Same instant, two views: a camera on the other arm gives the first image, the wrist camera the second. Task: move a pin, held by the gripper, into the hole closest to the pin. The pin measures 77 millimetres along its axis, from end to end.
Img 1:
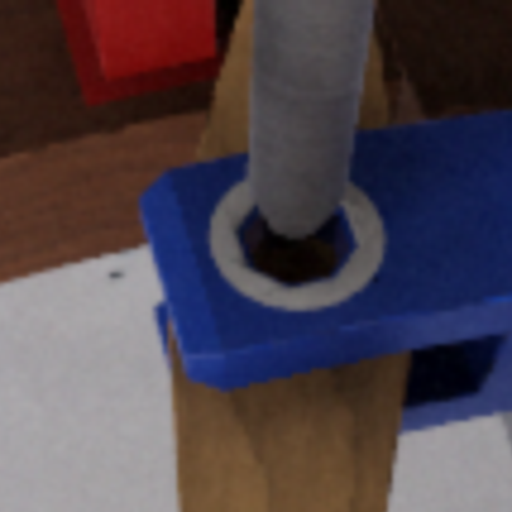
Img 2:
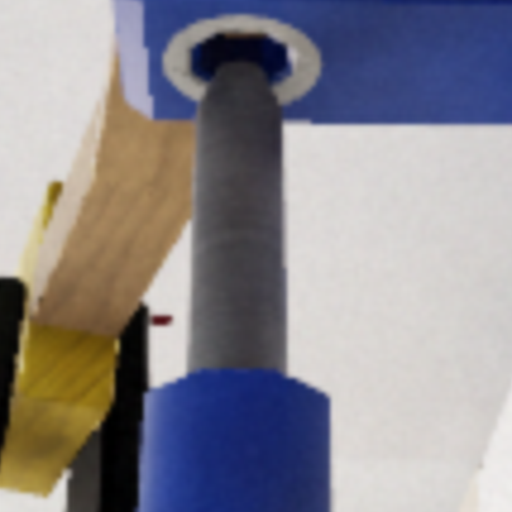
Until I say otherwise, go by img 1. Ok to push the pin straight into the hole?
Not yet. Tilt the pin's tail end 4° closer to the camera, pivoting on its leading end. Move the pin 0.7 mm closer to the camera. Then guide it straight in.
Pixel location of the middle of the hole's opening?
(296, 235)
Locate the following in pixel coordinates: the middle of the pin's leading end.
(293, 218)
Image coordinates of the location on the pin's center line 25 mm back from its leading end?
(312, 18)
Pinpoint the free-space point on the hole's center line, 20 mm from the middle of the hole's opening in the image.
(313, 101)
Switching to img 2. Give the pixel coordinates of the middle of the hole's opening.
(241, 64)
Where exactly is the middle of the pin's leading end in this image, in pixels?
(239, 74)
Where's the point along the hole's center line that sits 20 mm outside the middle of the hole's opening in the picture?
(237, 250)
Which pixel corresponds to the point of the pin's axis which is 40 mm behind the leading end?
(235, 475)
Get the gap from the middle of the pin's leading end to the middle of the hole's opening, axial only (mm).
1.8 mm
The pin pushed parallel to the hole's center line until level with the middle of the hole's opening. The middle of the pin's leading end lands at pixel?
(240, 59)
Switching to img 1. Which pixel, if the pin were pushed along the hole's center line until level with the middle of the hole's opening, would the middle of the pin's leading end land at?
(292, 229)
